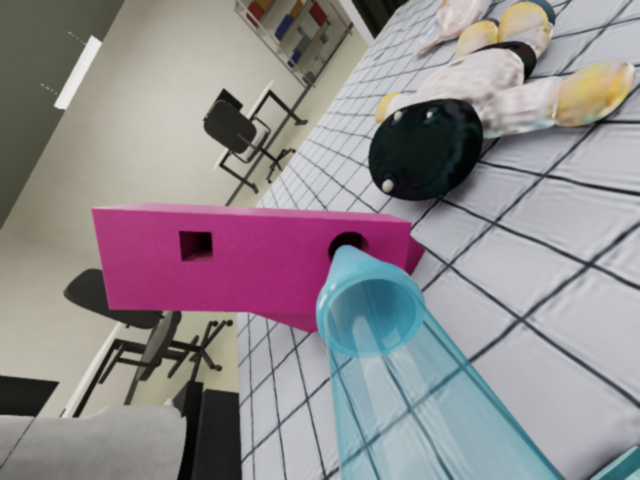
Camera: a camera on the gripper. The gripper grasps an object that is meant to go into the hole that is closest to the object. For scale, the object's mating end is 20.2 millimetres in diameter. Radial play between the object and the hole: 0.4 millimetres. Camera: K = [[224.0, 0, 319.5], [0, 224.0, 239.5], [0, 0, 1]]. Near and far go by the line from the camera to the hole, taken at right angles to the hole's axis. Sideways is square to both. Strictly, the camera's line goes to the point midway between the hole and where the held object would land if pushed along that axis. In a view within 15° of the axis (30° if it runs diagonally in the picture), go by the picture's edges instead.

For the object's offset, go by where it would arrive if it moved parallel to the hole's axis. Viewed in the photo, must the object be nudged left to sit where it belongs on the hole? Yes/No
No
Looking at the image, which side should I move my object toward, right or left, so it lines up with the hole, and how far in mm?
Right, 2.0 mm
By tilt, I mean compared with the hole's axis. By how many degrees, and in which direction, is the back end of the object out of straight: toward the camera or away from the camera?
6°, away from the camera
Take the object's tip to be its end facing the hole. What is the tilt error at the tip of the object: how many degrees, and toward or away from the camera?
6° toward the camera
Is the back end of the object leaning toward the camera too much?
No
